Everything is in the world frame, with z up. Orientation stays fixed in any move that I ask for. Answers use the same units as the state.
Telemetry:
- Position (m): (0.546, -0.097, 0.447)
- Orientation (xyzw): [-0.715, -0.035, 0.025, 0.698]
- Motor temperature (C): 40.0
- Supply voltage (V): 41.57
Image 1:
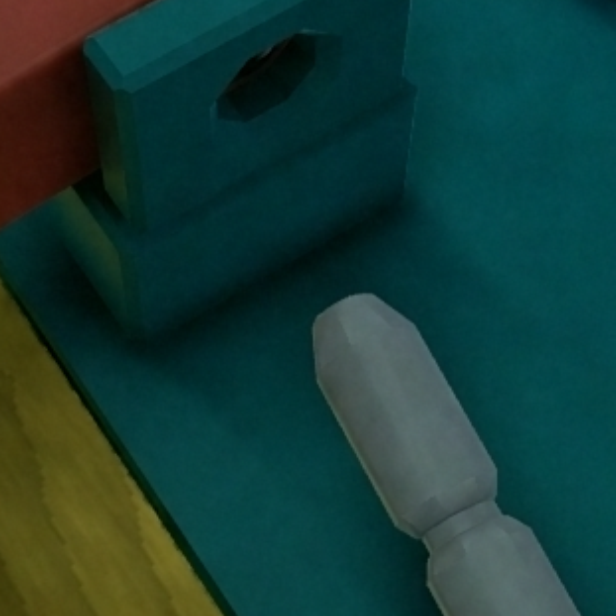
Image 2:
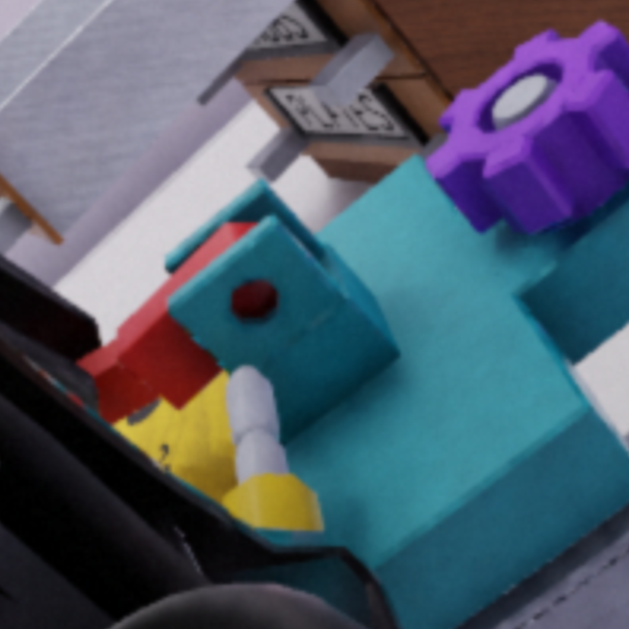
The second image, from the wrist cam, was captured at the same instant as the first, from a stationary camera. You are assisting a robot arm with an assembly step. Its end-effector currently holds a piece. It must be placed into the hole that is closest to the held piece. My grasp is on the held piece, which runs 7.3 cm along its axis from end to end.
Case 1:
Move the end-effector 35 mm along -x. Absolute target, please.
(0.511, -0.097, 0.447)
